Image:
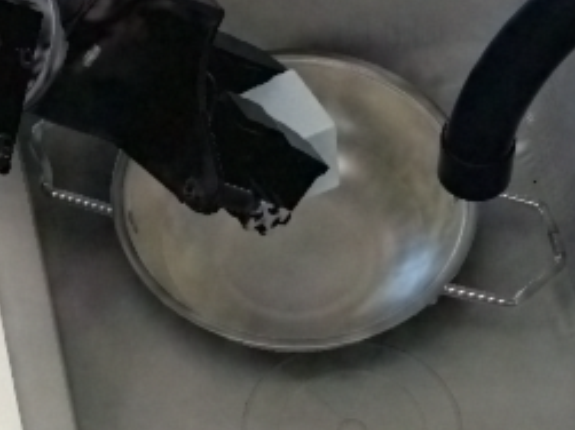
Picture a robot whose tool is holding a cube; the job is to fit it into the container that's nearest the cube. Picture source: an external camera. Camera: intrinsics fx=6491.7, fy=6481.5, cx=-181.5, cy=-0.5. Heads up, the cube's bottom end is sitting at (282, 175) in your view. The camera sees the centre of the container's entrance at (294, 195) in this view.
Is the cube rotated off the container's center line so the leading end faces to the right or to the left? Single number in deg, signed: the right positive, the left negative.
6

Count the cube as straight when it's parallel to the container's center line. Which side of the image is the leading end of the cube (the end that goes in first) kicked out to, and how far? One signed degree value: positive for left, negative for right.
-6°

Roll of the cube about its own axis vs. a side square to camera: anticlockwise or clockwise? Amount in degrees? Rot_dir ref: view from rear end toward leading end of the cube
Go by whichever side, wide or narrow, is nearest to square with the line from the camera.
anticlockwise, 24 deg

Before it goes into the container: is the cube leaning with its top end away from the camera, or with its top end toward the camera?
away

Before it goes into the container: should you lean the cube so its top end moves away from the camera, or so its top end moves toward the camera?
toward

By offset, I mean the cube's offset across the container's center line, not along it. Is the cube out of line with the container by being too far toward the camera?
Yes

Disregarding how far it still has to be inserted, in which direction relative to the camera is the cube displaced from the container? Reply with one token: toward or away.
toward
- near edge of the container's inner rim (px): (290, 337)
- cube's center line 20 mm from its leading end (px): (275, 122)
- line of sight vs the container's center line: 35 deg
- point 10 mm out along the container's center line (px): (295, 173)
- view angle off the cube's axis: 45 deg
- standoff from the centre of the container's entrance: 17.6 mm
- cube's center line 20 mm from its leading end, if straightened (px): (283, 131)
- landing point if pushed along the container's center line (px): (281, 212)
